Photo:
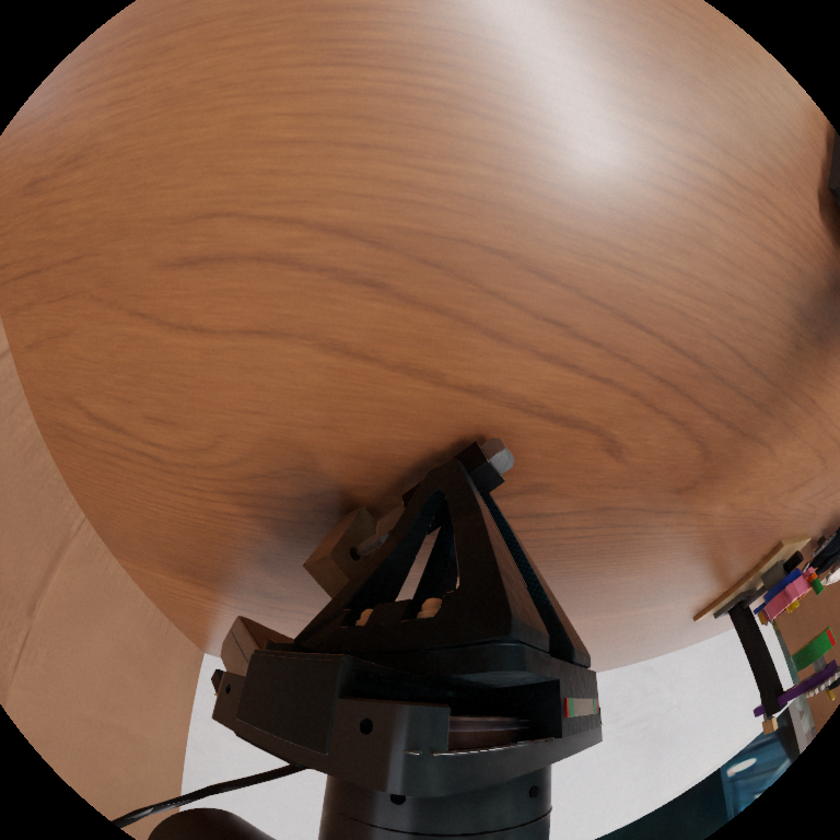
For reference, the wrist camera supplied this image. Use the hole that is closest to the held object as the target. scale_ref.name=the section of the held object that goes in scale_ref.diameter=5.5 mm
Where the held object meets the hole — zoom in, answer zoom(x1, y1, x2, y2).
zoom(310, 490, 420, 600)
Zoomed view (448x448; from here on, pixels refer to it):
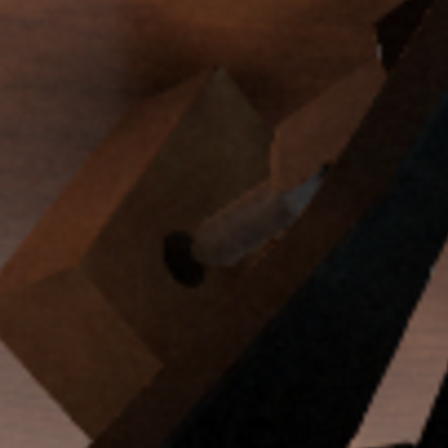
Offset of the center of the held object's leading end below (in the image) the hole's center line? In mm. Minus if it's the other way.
0
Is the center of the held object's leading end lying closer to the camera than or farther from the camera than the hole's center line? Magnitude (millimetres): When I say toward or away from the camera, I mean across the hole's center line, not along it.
closer, 2 mm
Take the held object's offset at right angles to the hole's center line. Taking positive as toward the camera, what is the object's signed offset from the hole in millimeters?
+2 mm
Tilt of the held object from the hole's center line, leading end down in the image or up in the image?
down
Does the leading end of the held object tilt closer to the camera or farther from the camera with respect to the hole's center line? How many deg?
closer, 7°
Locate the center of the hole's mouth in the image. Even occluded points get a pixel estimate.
(184, 258)
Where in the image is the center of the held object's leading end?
(197, 255)
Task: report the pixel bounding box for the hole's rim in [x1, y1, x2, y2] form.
[162, 230, 206, 288]
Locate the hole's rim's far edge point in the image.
(202, 251)
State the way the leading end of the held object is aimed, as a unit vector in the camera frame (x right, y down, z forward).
[-0.77, 0.61, 0.18]
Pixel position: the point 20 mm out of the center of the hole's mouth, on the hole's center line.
(321, 201)
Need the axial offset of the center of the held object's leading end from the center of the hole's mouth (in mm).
3 mm
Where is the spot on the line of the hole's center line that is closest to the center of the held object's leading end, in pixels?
(204, 250)
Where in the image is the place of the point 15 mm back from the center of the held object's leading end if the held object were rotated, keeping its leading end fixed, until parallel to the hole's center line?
(301, 212)
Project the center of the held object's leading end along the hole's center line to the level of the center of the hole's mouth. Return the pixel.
(177, 264)
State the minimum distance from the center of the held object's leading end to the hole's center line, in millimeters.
2 mm
